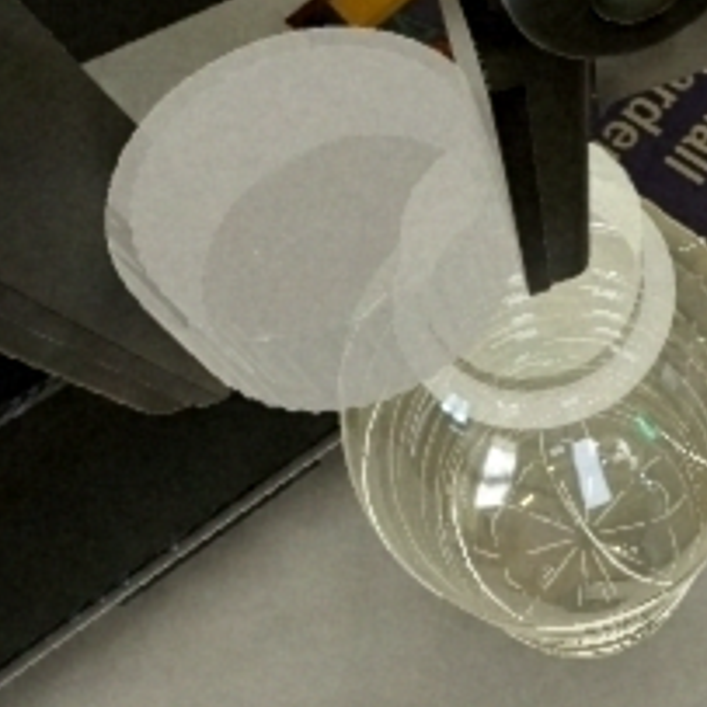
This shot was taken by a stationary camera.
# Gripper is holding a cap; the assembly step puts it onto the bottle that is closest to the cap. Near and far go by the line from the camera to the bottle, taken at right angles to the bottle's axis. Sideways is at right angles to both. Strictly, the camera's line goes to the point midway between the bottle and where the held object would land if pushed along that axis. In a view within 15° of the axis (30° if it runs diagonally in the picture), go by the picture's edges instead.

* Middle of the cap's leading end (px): (352, 250)
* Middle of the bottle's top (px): (521, 223)
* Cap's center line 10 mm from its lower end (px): (316, 185)
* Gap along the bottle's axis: 7 mm
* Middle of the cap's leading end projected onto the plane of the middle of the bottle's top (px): (372, 283)
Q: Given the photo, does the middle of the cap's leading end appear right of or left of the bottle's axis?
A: Left
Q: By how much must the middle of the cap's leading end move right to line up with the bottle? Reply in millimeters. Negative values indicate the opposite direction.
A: 15
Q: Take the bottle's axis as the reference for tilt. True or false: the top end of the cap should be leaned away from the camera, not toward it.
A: False
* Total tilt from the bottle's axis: 2 degrees
